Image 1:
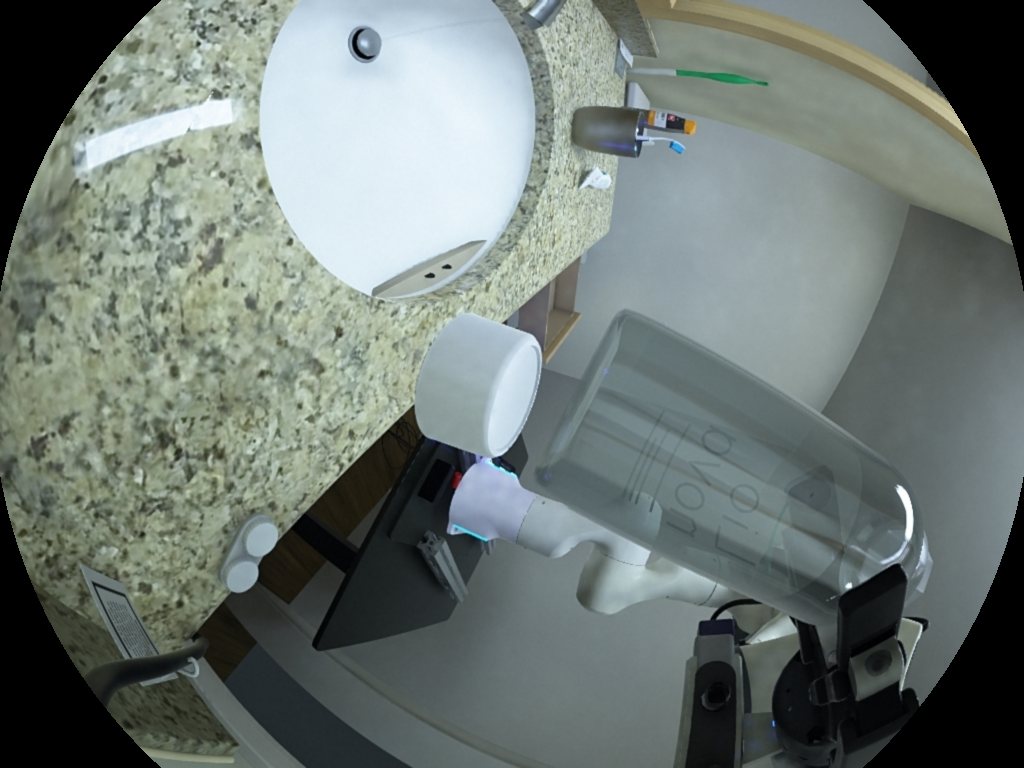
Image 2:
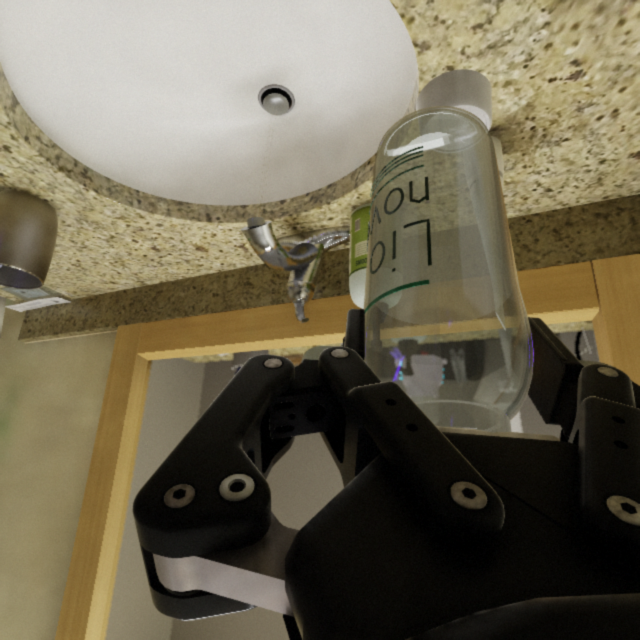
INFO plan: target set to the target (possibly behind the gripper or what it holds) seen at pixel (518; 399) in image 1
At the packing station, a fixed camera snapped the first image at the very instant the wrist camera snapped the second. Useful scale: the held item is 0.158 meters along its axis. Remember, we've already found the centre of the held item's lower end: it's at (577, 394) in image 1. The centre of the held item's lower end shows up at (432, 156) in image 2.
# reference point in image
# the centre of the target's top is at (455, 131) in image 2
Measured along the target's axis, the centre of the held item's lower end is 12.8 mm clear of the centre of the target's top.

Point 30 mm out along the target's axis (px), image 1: (629, 437)
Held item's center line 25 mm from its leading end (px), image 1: (656, 436)
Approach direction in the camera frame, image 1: [-0.90, -0.30, 0.33]
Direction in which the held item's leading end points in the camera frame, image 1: [-0.86, -0.46, 0.22]
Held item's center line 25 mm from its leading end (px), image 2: (434, 192)
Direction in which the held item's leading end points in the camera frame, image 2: [0.10, -0.86, 0.49]
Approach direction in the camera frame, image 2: [0.04, -0.94, 0.33]
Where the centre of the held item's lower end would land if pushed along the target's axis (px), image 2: (430, 135)
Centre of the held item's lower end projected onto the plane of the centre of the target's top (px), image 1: (535, 381)
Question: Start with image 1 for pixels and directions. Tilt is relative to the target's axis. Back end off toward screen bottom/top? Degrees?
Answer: Toward screen bottom, 9°
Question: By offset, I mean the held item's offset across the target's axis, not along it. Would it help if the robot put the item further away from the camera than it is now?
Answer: No
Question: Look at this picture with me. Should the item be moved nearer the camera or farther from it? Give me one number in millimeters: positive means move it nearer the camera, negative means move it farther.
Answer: +10.2 mm
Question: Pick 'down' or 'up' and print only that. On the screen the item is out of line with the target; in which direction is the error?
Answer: up
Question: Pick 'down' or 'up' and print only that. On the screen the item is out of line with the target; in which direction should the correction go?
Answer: down
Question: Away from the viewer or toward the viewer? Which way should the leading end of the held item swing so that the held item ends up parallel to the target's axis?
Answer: Away
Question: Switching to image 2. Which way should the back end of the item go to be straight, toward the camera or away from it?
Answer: Away from the camera, by 11°.
